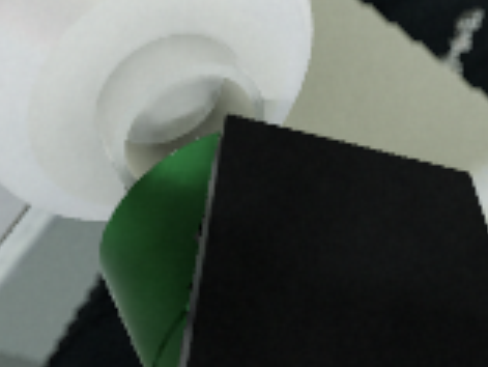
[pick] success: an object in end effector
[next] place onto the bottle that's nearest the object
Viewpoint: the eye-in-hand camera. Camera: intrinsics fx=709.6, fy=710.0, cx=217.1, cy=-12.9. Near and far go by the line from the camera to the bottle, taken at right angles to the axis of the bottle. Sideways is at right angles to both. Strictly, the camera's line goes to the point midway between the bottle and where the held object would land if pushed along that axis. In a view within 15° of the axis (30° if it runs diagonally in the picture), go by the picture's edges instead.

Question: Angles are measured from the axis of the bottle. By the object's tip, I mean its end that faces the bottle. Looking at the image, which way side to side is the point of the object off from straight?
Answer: Left
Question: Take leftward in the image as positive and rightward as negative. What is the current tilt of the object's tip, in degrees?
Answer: 2°
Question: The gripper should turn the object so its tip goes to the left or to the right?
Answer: So the tip goes to the right.
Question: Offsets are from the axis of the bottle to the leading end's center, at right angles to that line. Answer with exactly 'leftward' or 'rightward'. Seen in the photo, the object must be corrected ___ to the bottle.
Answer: rightward
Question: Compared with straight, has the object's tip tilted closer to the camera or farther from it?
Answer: Closer to the camera.
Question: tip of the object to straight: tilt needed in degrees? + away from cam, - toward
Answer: +8°
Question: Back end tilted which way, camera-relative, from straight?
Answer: Away from the camera.
